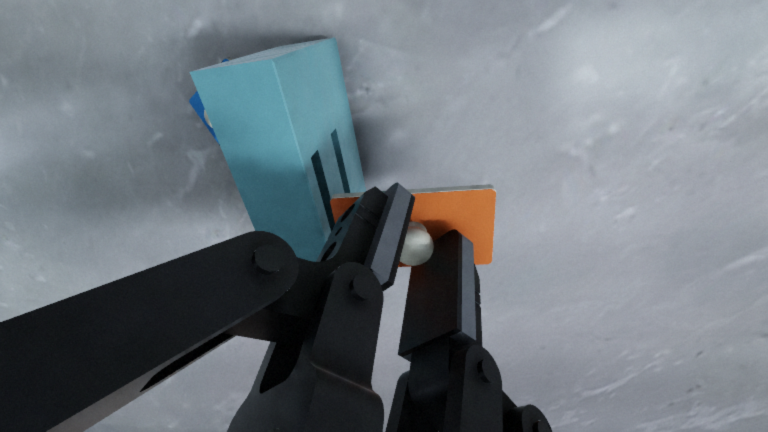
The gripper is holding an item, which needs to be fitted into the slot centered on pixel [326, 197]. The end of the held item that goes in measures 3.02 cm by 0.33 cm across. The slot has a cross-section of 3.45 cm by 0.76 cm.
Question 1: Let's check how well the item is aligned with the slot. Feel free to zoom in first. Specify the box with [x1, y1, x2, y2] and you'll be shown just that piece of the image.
[250, 50, 560, 360]
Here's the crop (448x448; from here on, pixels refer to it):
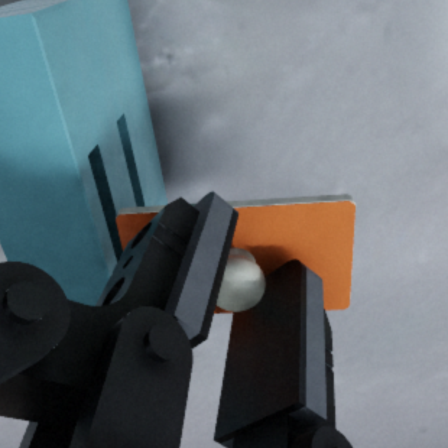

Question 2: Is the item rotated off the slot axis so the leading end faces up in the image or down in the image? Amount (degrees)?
0°

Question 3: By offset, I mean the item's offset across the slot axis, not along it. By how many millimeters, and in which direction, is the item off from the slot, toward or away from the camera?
3.4 mm toward the camera

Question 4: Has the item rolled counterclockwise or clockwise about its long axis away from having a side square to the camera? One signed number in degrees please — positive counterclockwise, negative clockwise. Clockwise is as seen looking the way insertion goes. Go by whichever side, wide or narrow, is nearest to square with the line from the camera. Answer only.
34

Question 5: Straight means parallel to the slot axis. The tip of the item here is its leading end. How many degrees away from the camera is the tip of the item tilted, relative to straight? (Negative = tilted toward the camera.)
-4°

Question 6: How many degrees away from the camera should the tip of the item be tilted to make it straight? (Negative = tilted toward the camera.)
4°
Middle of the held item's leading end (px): (127, 264)
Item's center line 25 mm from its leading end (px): (229, 260)
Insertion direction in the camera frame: [-0.98, 0.05, 0.21]
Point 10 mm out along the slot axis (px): (147, 210)
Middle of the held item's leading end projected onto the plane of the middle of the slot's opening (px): (107, 265)
